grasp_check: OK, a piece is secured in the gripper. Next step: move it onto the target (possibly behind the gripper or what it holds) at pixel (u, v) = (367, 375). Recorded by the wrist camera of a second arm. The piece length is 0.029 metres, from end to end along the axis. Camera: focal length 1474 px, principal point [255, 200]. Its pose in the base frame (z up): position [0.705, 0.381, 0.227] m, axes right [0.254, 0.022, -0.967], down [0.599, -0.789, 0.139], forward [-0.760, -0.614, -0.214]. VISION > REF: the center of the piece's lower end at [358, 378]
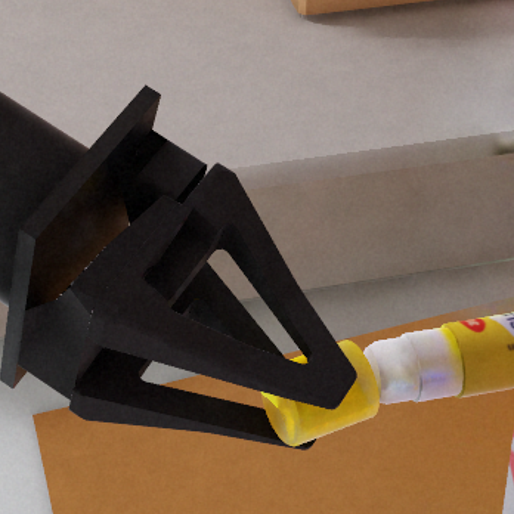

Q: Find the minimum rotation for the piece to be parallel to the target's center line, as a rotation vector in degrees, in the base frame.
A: [0, -13, 0]
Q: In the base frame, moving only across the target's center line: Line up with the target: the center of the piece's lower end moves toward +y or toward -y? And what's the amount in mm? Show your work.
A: Move toward the bottom of the picture ≈ -0.6 mm, along [0.73, -0.69, 0.00]
Move further from the camera ≈ 7.3 mm, along [-0.69, -0.73, 0.00]
y: -0.6 × -0.69 + 7.3 × -0.73 = -4.9 mm
Answer: -y, 4.9 mm
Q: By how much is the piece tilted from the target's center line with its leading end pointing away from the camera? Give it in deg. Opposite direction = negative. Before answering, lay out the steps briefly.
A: Leading end at [358, 378]
20 mm back along its center line: [303, 398]
If it were straight, that would be at [298, 389]
The difference has a component of 2.1 px nearer to the camera
At about 0.71 px/mm, that's 2.1 / 0.71 = 3.0 mm
Its back end leans asin(3.0 / 20) = 9° that way, so its leading end points further from the camera
Answer: +9
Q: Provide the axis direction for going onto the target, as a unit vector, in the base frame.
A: [0.00, 0.00, -1.00]
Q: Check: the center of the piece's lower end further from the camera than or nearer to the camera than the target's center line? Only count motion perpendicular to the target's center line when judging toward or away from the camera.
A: nearer
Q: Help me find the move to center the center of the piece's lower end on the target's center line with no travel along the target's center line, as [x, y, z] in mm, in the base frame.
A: [-5.4, -4.9, 0.0]
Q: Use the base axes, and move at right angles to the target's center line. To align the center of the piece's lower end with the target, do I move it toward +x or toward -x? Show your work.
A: Move toward the bottom of the picture ≈ -0.6 mm, along [0.73, -0.69, 0.00]
Move further from the camera ≈ 7.3 mm, along [-0.69, -0.73, 0.00]
x: -0.6 × 0.73 + 7.3 × -0.69 = -5.5 mm
Answer: -x
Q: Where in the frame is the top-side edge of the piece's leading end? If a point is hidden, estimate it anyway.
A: [345, 340]
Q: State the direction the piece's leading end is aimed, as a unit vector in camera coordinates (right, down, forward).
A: [0.89, -0.27, 0.37]
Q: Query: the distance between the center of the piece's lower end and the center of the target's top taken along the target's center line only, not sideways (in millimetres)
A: 5.3 mm
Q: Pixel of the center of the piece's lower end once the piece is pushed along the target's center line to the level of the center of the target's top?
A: [374, 375]
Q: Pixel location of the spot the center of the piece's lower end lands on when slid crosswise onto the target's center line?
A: [352, 377]
